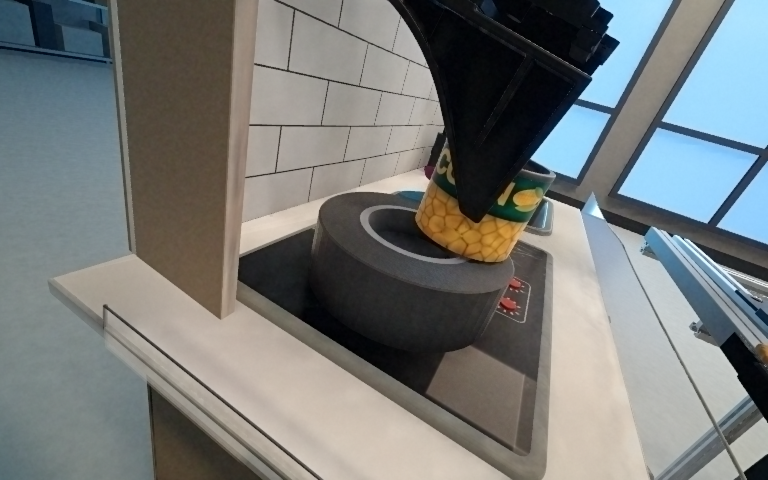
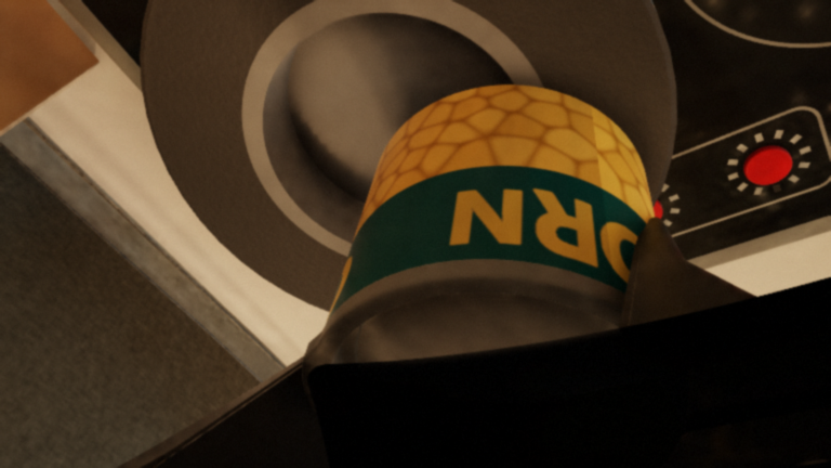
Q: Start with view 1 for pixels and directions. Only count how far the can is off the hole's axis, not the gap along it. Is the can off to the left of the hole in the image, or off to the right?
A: It's off to the right.
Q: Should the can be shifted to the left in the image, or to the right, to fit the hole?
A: It should be shifted to the left.
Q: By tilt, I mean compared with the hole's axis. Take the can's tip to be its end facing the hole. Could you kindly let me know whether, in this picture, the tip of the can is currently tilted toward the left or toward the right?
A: The tip is tilted toward the left.
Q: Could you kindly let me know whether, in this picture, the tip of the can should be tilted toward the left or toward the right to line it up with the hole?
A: The tip should be tilted toward the right.
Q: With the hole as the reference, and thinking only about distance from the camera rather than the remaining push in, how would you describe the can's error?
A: Further from the camera than the target
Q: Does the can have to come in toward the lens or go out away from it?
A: in
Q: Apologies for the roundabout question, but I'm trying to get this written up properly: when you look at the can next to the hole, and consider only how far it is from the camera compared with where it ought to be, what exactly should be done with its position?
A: Move it closer to the camera
